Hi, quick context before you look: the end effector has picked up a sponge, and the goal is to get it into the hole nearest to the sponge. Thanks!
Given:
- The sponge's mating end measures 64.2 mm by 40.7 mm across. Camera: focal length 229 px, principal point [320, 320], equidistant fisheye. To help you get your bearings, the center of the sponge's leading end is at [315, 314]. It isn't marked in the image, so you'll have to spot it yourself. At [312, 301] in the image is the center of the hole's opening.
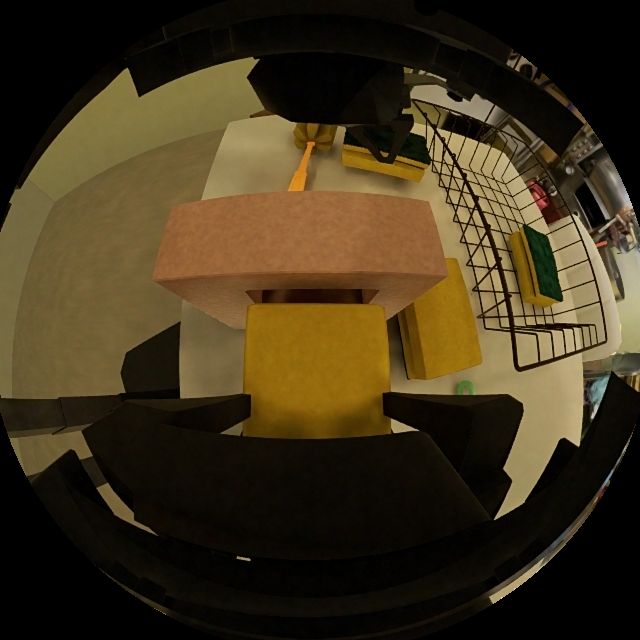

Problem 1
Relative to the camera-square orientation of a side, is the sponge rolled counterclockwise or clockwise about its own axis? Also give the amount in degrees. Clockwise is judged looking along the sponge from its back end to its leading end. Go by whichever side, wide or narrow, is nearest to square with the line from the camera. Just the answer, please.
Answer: Clockwise, 1°

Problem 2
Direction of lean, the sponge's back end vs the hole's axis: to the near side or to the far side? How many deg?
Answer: Near side, 4°

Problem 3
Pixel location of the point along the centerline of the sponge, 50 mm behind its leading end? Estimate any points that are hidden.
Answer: [316, 411]

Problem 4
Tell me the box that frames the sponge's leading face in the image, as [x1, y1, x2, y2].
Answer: [247, 301, 383, 324]

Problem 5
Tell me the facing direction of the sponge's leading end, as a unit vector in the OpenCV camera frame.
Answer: [-0.01, -0.96, 0.29]

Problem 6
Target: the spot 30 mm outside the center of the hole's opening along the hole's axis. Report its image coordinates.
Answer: [312, 357]

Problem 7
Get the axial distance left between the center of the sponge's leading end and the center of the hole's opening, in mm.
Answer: 7.8 mm

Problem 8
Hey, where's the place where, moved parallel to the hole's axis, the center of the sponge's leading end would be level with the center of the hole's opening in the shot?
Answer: [315, 300]

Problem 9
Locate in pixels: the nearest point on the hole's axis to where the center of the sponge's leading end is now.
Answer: [312, 315]

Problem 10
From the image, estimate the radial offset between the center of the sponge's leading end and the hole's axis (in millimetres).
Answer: 2.4 mm
